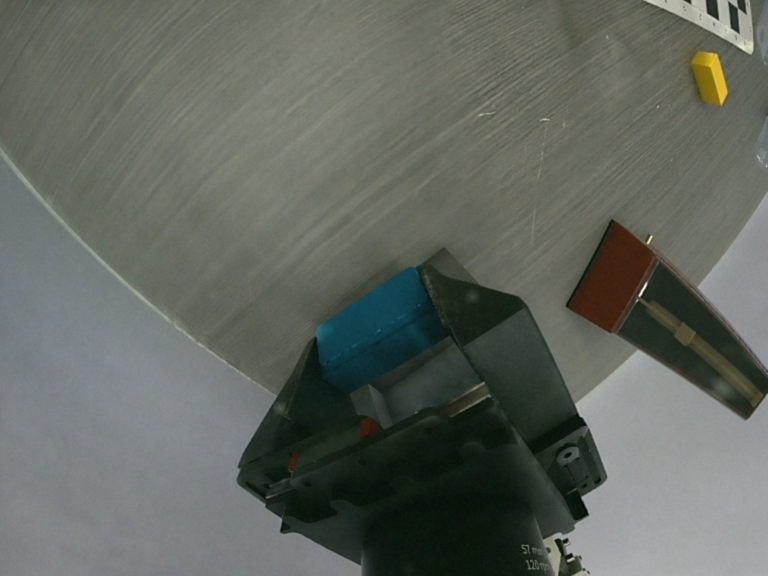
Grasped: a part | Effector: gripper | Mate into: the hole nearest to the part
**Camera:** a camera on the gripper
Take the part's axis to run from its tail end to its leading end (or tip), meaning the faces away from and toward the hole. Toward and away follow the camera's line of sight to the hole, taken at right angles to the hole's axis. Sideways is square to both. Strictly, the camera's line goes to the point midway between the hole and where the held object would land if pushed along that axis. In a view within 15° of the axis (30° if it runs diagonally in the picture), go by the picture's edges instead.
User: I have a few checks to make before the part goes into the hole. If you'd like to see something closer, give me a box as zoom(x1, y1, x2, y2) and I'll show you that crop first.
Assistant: zoom(280, 190, 550, 460)
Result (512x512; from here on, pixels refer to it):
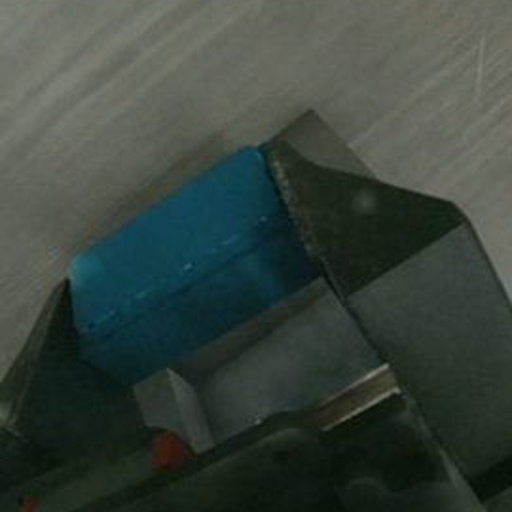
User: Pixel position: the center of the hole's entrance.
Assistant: (278, 344)
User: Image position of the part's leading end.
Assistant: (215, 286)
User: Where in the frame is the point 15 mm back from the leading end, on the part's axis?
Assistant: (184, 256)
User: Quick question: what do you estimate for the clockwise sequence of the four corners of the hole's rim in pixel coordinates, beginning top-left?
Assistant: (166, 366), (352, 231), (413, 312), (196, 460)
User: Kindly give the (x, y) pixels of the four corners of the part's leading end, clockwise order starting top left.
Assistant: (113, 301), (298, 185), (341, 264), (128, 388)
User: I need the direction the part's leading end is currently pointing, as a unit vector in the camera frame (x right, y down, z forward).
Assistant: [0.54, 0.60, 0.60]
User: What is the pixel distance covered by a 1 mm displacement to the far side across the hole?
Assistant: 2.8
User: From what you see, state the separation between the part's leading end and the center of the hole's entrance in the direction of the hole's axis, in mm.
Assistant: 19.0
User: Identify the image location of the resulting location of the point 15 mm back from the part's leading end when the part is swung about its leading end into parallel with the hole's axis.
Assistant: (182, 254)
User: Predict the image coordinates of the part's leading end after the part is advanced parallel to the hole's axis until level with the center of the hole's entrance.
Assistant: (252, 321)
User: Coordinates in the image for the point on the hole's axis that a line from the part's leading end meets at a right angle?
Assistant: (241, 309)
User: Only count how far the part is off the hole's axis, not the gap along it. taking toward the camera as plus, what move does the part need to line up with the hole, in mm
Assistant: +13.2 mm
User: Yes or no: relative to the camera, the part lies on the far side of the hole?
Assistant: Yes
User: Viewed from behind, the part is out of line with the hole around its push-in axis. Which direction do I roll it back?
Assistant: Counterclockwise
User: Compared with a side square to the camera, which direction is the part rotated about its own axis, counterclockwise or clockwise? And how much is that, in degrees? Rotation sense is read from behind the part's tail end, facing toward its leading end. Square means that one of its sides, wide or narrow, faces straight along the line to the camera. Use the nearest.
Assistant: 21 deg clockwise
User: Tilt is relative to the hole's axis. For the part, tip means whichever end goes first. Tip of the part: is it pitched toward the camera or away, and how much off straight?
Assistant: Away, 4°
